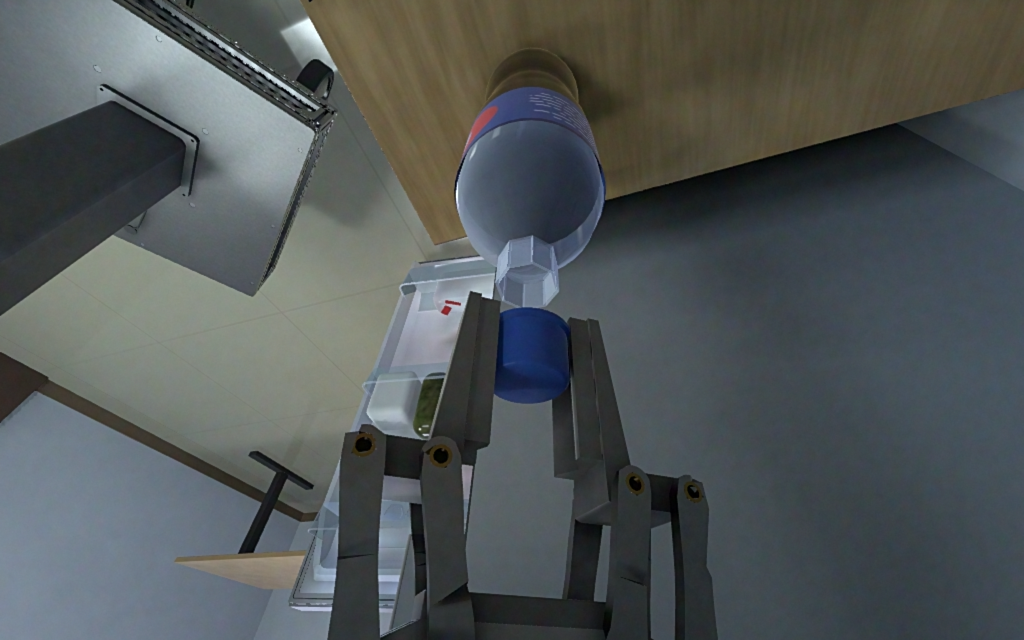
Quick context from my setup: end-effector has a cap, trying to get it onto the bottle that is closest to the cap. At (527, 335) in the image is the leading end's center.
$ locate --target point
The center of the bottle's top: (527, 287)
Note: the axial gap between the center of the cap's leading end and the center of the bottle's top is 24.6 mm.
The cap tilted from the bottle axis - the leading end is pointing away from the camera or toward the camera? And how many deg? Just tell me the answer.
toward, 6 deg

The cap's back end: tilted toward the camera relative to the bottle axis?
no

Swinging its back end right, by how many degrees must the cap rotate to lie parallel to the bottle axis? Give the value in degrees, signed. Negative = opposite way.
0

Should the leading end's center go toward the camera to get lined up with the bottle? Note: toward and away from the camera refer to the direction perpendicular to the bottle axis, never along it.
yes

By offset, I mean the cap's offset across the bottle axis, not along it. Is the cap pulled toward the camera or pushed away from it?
pushed

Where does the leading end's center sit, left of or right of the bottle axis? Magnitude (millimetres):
right, 0.3 mm
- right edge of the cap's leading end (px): (570, 336)
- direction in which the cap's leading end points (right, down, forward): [0.04, -0.78, 0.63]
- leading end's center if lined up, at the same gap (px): (526, 328)
